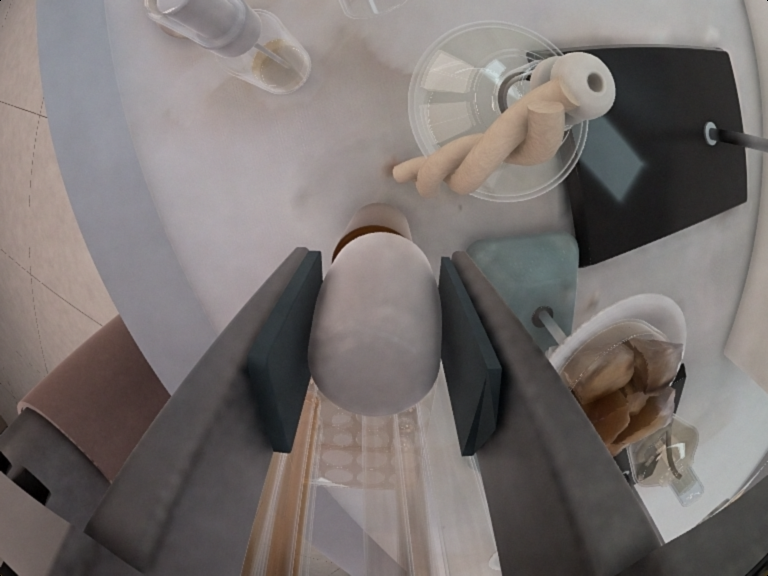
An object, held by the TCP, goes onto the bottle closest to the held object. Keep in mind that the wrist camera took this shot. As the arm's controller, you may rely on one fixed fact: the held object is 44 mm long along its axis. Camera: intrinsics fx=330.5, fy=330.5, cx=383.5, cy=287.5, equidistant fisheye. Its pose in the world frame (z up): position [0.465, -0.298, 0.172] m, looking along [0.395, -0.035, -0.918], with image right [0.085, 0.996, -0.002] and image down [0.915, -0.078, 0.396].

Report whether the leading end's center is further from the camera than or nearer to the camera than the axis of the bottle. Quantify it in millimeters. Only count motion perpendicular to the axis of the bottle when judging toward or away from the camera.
Nearer, 5.3 mm
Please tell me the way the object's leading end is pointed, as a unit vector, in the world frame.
[0.01, 0.03, -1.00]
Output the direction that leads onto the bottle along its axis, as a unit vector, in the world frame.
[0.00, 0.00, -1.00]
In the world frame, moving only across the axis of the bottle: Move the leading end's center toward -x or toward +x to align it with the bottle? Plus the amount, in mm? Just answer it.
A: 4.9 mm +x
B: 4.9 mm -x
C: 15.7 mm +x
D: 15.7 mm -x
A
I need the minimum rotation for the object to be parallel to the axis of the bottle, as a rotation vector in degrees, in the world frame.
[-2, 0, 0]
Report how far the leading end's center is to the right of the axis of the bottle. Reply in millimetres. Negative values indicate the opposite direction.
2.4
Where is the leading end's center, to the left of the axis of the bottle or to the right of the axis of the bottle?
Right
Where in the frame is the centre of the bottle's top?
(374, 270)
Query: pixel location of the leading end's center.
(381, 282)
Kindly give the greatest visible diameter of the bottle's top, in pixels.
82 px
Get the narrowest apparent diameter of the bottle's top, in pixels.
77 px
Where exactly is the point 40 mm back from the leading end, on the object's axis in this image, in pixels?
(373, 366)
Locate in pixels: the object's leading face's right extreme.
(432, 285)
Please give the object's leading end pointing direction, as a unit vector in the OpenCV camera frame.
[0.03, -0.39, 0.92]
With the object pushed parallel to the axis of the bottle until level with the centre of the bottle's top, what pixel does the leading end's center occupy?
(382, 256)
